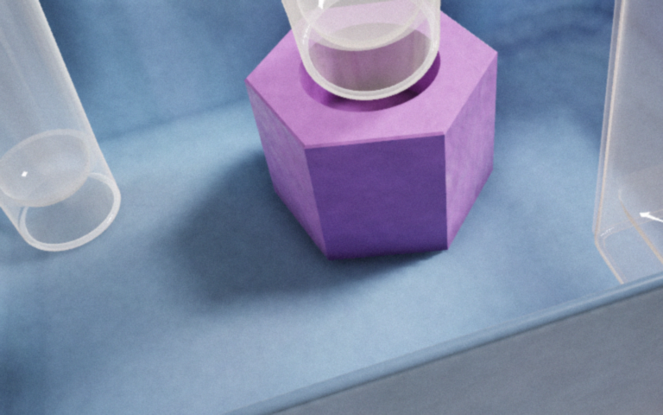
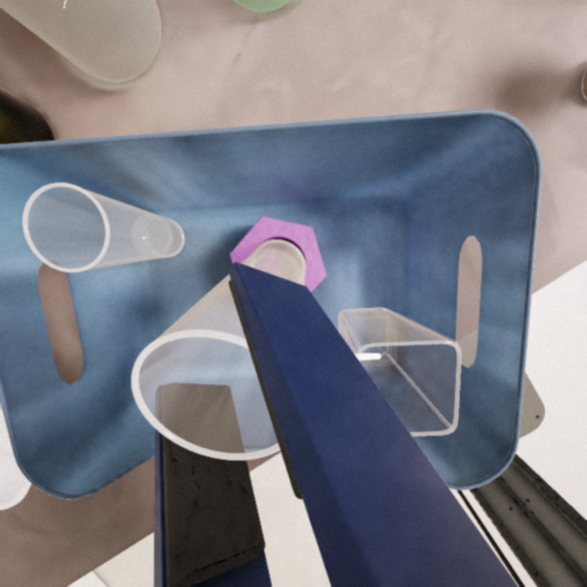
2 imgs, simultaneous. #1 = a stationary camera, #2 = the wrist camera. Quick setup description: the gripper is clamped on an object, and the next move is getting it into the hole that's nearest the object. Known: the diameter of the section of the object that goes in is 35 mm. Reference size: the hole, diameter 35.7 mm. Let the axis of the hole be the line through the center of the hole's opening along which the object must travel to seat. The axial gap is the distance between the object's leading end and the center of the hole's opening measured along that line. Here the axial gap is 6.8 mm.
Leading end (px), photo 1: [369, 42]
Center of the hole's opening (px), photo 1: [368, 64]
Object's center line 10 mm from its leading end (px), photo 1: [365, 16]
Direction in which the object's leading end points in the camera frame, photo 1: [0.14, 0.41, 0.90]
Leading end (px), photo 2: [278, 266]
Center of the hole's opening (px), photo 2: [278, 265]
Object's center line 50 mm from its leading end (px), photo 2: [260, 304]
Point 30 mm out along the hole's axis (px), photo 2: [273, 268]
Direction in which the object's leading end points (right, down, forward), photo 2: [0.11, -0.43, 0.89]
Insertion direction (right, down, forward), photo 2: [0.03, -0.16, 0.99]
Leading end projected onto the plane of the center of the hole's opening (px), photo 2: [279, 265]
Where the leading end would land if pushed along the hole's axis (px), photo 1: [372, 64]
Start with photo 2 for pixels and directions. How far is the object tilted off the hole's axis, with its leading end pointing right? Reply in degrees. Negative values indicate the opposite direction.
5
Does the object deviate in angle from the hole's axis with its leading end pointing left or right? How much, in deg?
Right, 5 degrees
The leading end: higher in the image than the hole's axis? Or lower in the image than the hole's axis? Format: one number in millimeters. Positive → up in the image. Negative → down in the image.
-0.4
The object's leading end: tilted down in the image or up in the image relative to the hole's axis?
Up
